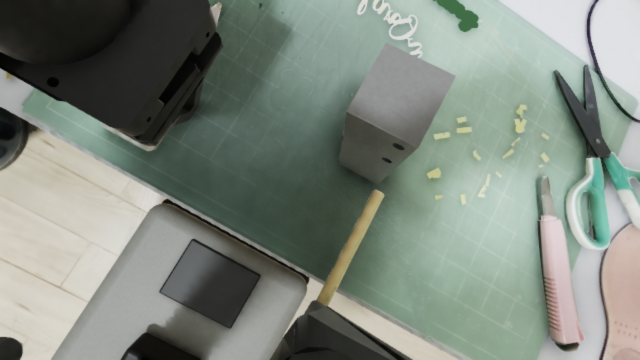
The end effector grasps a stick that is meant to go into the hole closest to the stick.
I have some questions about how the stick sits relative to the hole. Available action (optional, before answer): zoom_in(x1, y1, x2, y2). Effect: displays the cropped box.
zoom_in(320, 130, 470, 280)
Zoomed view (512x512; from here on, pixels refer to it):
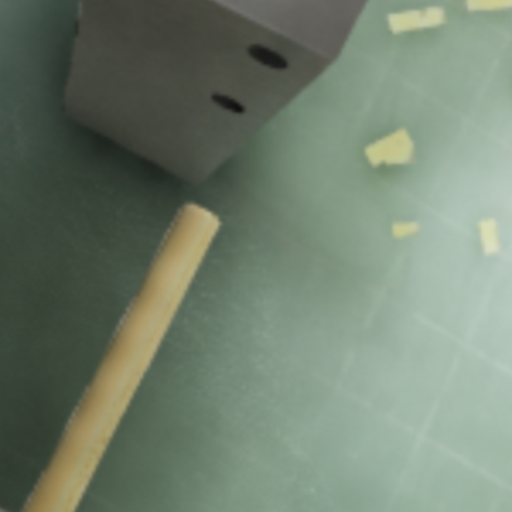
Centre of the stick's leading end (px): [201, 212]
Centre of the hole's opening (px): [267, 57]
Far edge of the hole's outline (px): [263, 64]
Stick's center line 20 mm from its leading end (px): [130, 350]
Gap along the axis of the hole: 26 mm
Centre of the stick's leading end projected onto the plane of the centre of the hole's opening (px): [292, 42]

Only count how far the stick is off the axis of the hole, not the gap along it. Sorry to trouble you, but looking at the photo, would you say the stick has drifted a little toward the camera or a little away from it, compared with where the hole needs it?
toward

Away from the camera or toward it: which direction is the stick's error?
Toward the camera.
